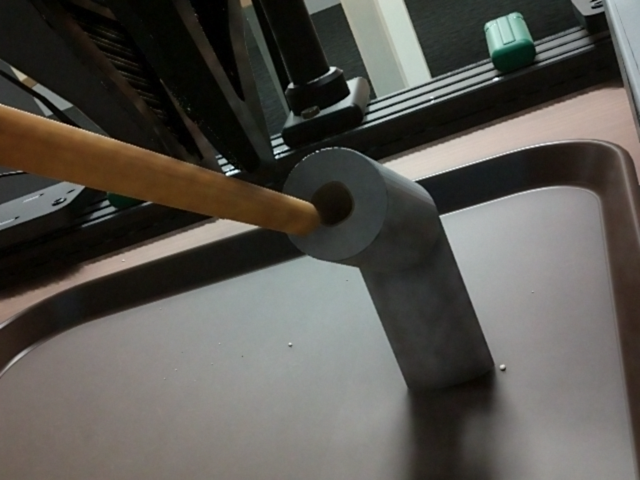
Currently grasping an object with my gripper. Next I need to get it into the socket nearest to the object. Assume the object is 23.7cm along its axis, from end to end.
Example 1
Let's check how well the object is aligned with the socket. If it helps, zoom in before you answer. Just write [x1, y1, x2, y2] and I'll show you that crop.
[240, 160, 380, 300]
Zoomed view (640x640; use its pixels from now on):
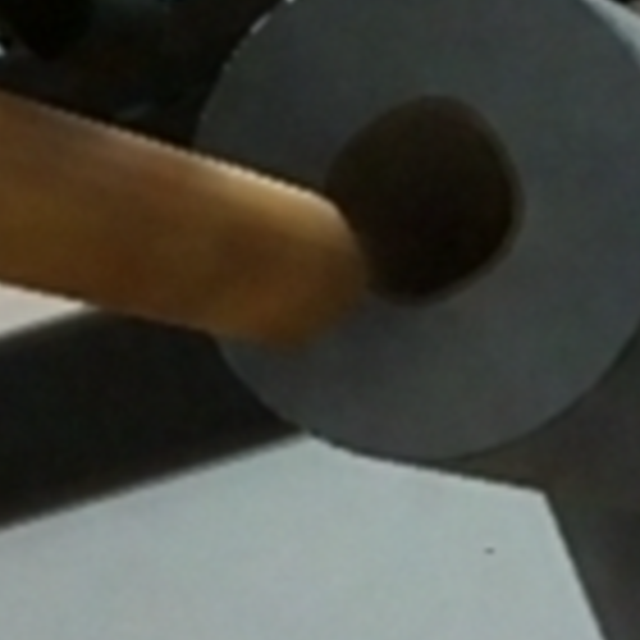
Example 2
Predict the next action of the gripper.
Move the object 5.4 mm toward the top of the picture and 0.9 mm to the near side. Then guide it straight in.
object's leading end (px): (305, 273)
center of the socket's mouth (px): (423, 201)
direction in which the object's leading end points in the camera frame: [0.34, 0.08, 0.94]
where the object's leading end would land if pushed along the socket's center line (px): (375, 294)
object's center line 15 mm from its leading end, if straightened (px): (194, 241)
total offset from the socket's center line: 5.4 mm
